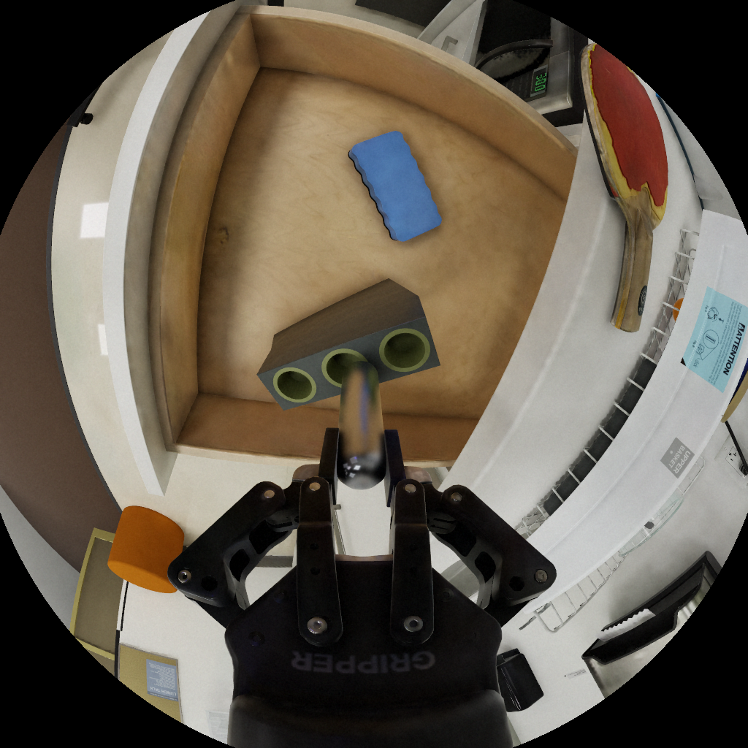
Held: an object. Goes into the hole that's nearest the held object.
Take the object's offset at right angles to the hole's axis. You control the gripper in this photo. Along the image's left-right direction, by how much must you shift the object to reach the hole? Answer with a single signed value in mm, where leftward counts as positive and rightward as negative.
+11.3 mm
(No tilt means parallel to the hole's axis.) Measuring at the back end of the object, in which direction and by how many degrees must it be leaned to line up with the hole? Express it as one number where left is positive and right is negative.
+3°
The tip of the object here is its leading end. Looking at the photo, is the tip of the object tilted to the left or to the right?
To the left.
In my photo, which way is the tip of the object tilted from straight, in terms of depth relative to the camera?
Away from the camera
